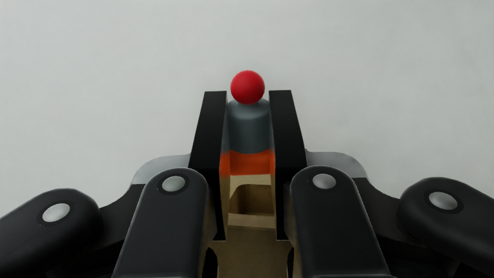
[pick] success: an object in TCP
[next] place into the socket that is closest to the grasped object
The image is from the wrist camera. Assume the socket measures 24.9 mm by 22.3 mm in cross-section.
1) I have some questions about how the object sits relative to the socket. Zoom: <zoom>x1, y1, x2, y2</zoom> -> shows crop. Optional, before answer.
<zoom>110, 20, 330, 240</zoom>
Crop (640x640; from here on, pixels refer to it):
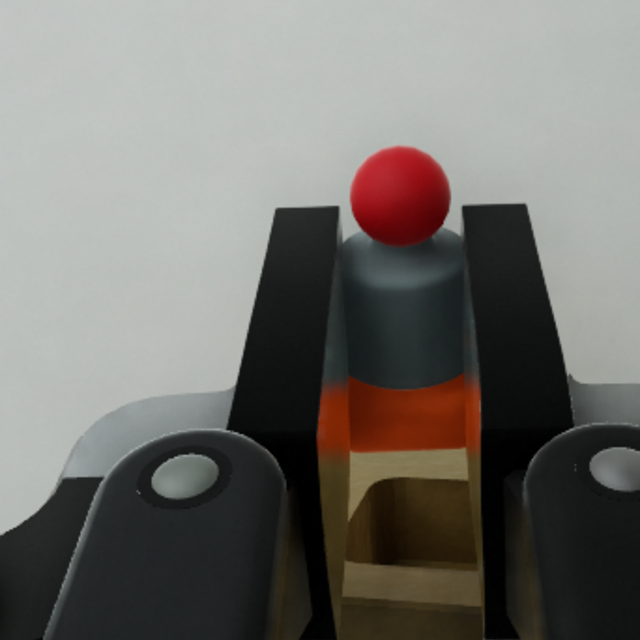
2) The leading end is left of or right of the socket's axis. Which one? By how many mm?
3.7 mm left
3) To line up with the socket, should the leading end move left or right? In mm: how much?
3.7 mm right
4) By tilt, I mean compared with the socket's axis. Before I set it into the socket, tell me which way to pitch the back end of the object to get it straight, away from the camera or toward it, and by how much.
Away from the camera by 19°
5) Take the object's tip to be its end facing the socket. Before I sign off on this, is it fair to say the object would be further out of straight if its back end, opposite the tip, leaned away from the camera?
No
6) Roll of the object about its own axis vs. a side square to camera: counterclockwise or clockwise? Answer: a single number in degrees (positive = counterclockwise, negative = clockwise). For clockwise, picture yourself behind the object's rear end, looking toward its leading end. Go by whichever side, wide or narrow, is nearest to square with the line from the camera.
0
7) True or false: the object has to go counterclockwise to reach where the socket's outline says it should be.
False.
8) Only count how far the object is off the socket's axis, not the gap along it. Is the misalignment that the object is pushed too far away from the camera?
No
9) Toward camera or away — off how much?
3.0 mm toward the camera.
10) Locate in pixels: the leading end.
(408, 408)
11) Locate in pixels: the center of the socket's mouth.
(443, 519)
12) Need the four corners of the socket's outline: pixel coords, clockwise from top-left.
(375, 475), (542, 483), (529, 574), (325, 561)
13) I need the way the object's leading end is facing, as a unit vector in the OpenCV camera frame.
[0.04, 0.83, 0.55]
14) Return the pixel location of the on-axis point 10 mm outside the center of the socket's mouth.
(441, 440)
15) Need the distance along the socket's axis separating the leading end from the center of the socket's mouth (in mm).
15.1
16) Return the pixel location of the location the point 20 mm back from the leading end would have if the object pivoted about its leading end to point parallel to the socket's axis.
(402, 231)
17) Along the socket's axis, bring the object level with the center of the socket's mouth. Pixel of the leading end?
(412, 530)
